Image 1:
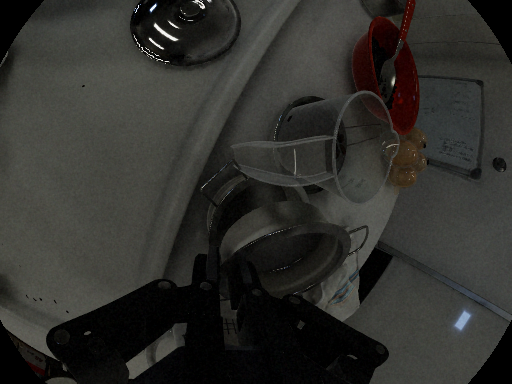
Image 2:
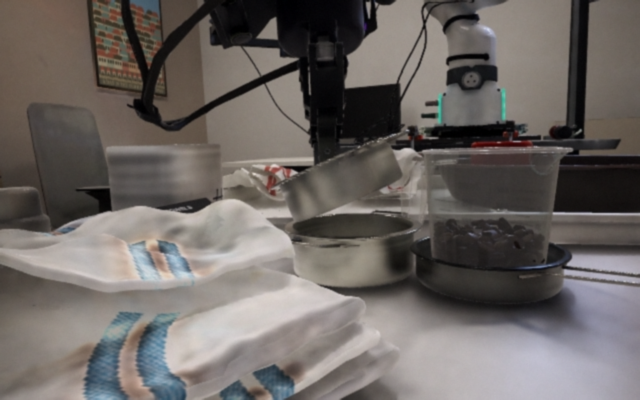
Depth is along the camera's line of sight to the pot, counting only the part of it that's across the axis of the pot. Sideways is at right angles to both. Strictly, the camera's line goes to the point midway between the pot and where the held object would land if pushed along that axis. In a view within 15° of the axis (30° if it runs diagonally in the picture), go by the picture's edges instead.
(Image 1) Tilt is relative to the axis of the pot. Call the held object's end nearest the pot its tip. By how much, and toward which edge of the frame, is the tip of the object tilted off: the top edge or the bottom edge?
21° toward the top edge

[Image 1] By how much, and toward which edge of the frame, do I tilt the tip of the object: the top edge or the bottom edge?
21° toward the bottom edge

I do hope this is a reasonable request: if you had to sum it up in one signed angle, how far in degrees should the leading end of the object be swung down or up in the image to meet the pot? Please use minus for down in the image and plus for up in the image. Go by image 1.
-21°

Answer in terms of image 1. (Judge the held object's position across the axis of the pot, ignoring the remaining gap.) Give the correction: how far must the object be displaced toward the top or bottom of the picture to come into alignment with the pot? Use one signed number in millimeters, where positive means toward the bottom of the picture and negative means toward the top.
-2.3 mm

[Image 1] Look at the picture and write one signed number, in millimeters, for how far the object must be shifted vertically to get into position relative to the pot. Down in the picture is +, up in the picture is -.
-2.3 mm
